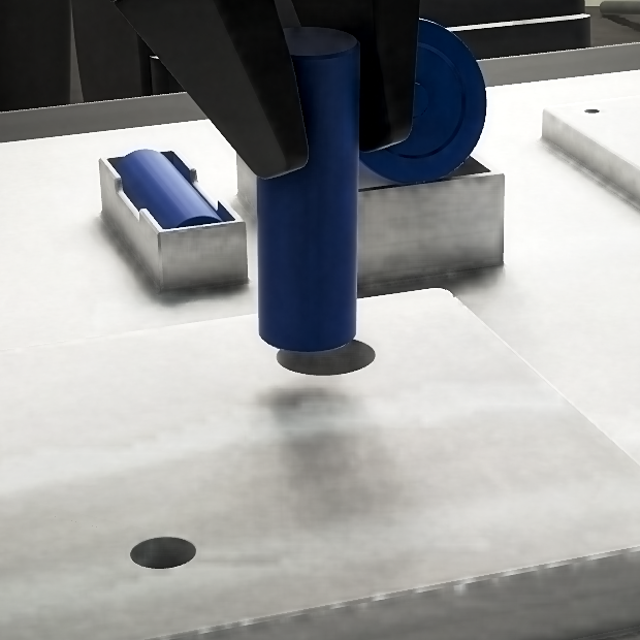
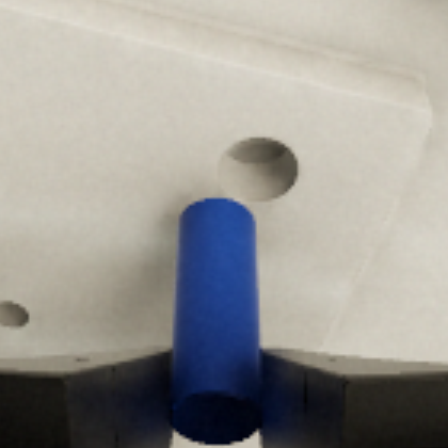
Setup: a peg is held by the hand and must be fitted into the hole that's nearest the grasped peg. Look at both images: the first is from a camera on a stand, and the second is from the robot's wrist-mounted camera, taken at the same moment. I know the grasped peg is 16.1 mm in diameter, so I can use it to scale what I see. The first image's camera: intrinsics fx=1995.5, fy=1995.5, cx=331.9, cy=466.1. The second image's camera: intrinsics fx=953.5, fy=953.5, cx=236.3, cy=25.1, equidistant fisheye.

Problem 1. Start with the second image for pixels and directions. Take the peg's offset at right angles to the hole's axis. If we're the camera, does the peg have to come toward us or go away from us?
toward us
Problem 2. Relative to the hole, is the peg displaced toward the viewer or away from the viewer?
Away from the viewer
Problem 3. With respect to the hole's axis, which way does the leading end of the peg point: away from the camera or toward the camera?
toward
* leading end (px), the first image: x=307, y=333
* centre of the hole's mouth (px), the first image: x=325, y=355
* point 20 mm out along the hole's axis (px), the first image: x=323, y=244
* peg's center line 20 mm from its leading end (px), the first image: x=307, y=219
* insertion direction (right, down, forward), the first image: [0.02, 0.90, 0.44]
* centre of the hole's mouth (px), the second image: x=257, y=171
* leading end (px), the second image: x=216, y=225
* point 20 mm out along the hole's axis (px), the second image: x=261, y=233
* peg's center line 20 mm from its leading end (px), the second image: x=216, y=296
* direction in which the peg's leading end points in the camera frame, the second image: [-0.01, -0.52, 0.86]
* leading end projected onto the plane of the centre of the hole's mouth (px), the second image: x=216, y=199
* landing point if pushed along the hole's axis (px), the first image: x=308, y=381
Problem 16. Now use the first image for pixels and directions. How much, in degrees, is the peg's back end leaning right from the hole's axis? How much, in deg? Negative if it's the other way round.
1
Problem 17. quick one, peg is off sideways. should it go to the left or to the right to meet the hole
to the right
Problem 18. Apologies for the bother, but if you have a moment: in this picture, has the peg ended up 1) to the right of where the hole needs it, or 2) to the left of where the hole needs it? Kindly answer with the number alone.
2
